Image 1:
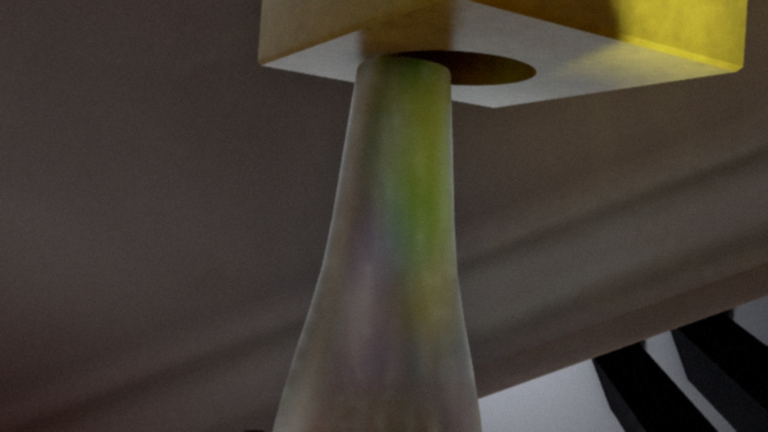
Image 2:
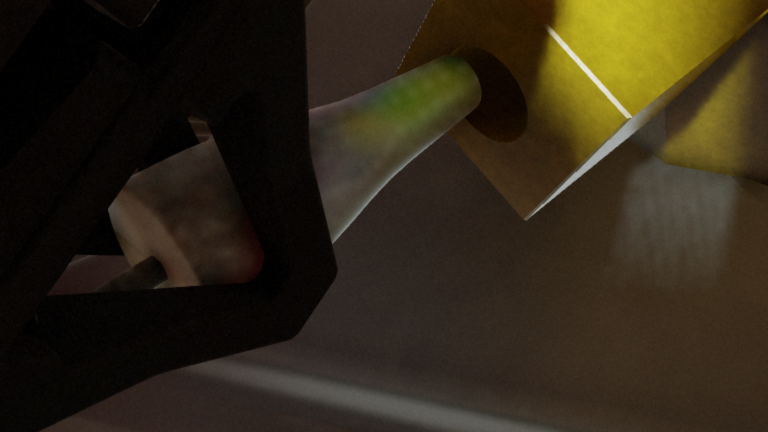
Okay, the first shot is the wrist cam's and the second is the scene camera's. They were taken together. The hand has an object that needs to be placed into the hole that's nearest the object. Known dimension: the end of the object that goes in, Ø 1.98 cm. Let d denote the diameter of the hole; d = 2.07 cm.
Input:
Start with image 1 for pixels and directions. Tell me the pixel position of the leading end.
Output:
(404, 68)
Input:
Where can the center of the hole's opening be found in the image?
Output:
(453, 69)
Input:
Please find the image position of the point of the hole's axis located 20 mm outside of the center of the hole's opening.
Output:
(442, 226)
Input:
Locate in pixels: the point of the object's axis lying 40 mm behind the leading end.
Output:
(381, 387)
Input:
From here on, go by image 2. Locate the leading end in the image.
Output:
(459, 81)
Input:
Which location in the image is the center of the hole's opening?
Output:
(485, 95)
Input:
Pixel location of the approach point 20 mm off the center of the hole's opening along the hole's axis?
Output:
(411, 147)
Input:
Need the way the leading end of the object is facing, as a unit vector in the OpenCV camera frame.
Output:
[0.73, -0.49, 0.48]
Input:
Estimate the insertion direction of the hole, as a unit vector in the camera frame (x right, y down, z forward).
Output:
[0.72, -0.53, 0.44]
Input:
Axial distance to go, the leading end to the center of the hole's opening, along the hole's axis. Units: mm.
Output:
0 mm
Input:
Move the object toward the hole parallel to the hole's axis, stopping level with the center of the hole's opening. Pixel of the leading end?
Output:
(461, 80)
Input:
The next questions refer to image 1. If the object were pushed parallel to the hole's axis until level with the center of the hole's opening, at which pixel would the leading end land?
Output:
(404, 65)
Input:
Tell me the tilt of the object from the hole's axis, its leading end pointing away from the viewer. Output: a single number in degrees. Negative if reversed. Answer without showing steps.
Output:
3
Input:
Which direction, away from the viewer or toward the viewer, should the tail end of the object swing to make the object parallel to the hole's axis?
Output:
away
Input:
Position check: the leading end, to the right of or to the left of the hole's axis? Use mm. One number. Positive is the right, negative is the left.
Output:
-6
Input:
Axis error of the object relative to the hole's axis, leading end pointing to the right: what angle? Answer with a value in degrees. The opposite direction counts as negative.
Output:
0
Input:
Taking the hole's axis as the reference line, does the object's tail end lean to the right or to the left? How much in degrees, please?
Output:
0 degrees
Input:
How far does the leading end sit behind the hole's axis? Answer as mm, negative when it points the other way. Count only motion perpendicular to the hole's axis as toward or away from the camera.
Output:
-1
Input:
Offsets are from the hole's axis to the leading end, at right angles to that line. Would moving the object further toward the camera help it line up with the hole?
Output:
No
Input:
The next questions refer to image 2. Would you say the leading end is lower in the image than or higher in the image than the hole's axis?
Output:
higher
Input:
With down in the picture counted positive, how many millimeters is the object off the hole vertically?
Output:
-5 mm
